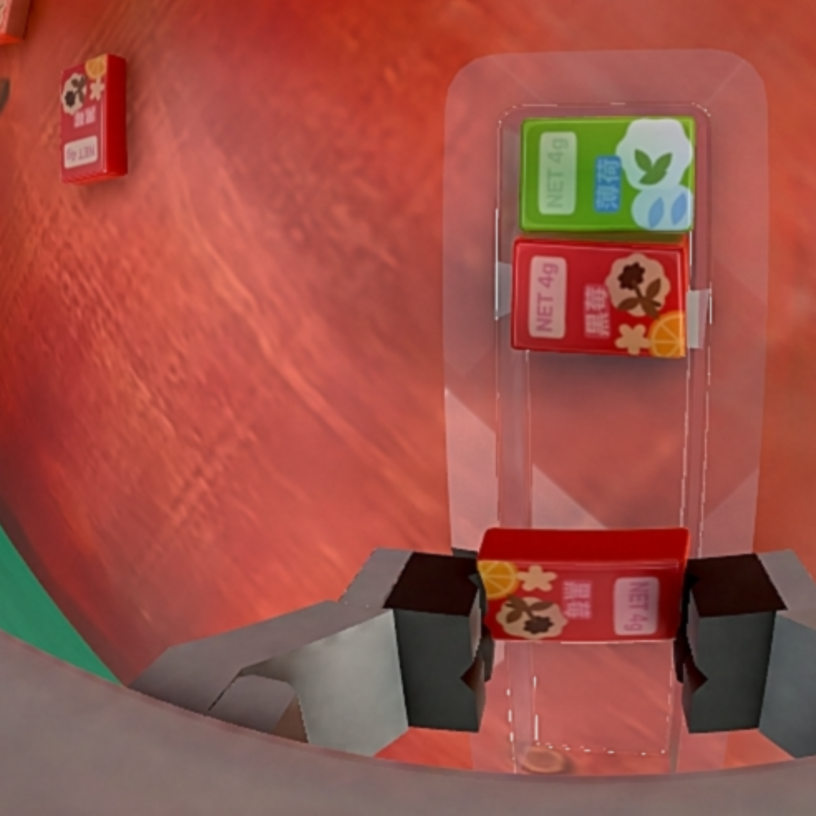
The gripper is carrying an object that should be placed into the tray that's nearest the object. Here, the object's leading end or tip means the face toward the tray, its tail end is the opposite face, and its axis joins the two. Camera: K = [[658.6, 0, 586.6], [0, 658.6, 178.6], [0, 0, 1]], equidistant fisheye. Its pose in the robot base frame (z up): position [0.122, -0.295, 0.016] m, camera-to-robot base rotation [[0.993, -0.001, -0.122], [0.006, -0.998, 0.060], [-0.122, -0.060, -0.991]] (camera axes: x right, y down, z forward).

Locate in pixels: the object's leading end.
(588, 570)

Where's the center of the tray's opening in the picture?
(599, 528)

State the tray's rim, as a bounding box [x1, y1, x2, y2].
[500, 105, 707, 796]

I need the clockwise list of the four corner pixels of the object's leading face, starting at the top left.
(482, 522), (693, 522), (680, 608), (492, 608)

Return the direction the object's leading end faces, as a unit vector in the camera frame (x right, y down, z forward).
[-0.01, -0.21, 0.98]

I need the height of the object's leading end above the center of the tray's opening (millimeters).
11.4 mm

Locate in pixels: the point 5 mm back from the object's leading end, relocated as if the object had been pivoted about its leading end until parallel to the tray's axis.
(583, 590)

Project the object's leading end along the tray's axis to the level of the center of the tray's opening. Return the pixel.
(597, 533)

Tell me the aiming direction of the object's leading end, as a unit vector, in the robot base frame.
[-0.13, 0.27, -0.95]

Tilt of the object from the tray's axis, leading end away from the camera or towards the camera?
Towards

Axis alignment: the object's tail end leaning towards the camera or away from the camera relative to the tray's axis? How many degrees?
Away, 14.3°

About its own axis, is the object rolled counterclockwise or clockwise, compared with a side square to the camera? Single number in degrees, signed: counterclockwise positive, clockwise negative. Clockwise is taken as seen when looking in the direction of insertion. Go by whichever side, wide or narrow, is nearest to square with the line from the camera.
-1.1

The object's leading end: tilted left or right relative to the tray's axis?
Left

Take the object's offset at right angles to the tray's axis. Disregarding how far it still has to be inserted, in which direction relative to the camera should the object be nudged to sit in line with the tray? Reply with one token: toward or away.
toward

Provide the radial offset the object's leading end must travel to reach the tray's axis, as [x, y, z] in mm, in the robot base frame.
[0.2, 0.8, 0.0]

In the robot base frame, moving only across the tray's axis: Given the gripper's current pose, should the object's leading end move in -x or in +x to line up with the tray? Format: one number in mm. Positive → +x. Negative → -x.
0.2
